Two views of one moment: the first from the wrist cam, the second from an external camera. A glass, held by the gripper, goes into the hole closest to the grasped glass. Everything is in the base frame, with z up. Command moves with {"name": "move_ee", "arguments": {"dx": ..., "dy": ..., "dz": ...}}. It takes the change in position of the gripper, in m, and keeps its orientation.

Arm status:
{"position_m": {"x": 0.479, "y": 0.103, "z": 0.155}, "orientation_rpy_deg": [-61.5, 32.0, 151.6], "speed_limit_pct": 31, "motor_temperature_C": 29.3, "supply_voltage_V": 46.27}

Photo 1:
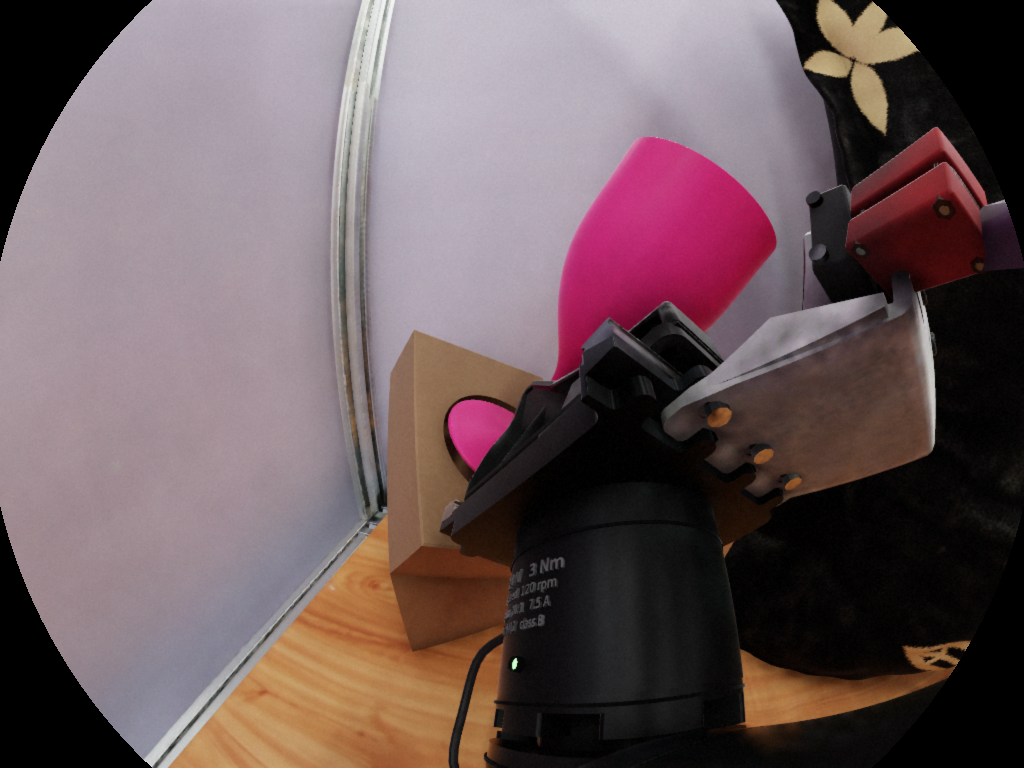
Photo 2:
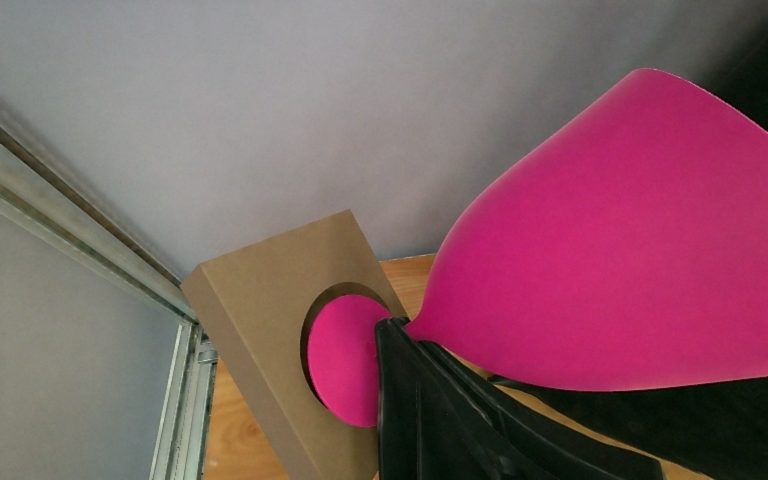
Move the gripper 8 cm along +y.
{"name": "move_ee", "arguments": {"dx": 0.000, "dy": 0.080, "dz": 0.000}}
